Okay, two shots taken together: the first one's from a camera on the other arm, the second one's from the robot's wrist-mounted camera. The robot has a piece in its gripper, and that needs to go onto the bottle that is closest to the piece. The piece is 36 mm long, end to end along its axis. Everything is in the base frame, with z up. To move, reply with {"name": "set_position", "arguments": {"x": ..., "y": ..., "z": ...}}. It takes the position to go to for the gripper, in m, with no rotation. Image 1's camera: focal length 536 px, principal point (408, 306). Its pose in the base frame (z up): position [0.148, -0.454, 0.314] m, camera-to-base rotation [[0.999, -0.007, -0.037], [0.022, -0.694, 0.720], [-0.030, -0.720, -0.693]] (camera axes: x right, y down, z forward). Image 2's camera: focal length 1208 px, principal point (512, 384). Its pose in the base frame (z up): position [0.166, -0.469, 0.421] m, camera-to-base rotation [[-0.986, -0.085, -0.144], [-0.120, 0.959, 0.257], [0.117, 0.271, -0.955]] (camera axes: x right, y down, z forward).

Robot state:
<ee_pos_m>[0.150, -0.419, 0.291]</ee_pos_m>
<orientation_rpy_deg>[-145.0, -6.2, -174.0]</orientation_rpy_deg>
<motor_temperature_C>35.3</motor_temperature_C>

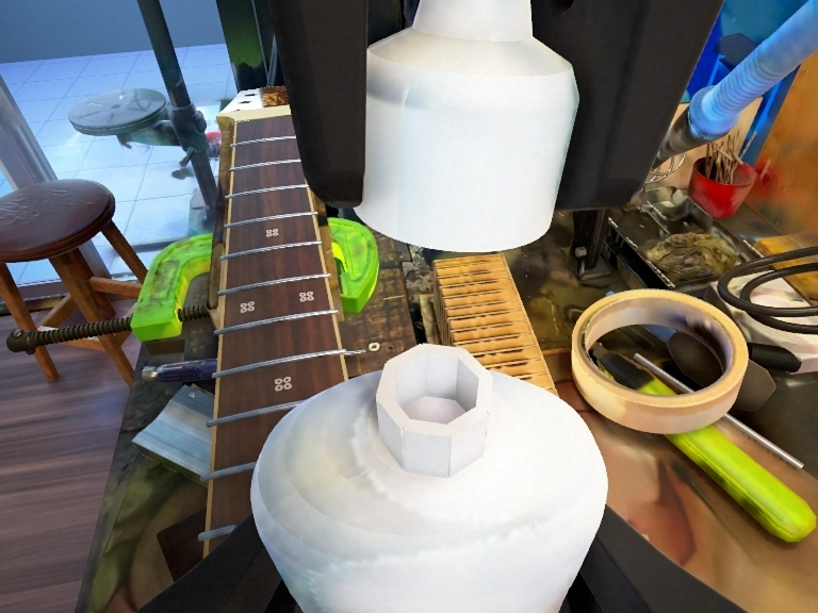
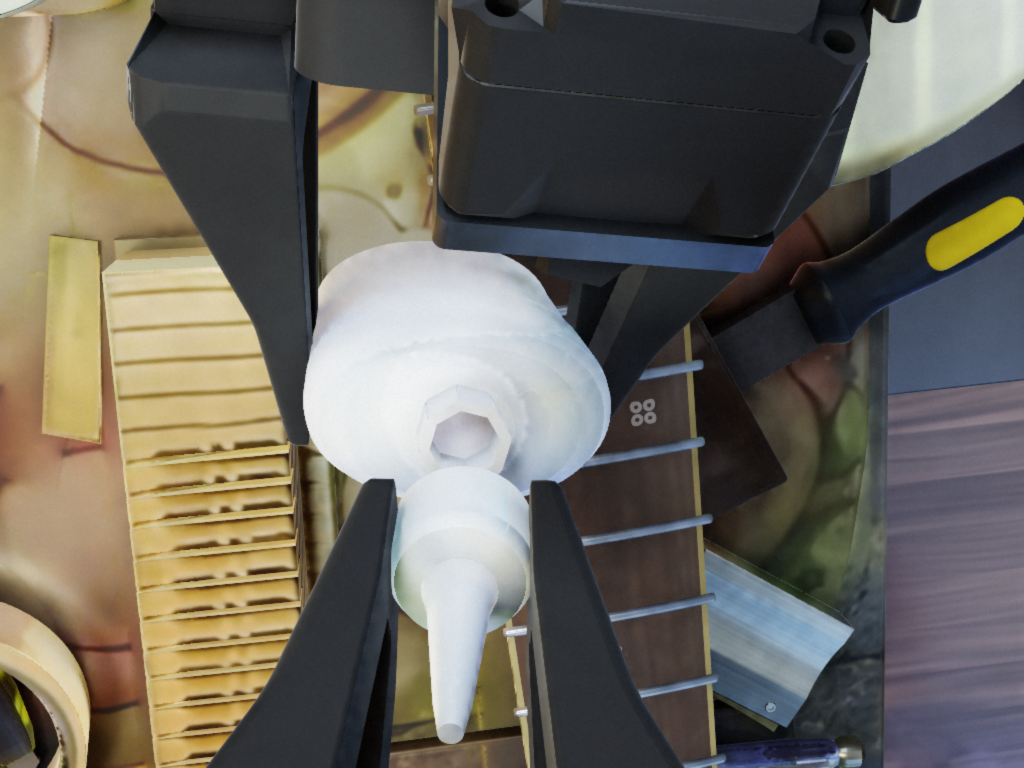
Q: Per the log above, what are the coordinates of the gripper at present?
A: [0.150, -0.419, 0.291]
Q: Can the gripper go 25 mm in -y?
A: {"name": "set_position", "arguments": {"x": 0.150, "y": -0.444, "z": 0.291}}
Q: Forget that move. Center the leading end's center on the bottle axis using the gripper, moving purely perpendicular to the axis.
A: {"name": "set_position", "arguments": {"x": 0.149, "y": -0.423, "z": 0.291}}
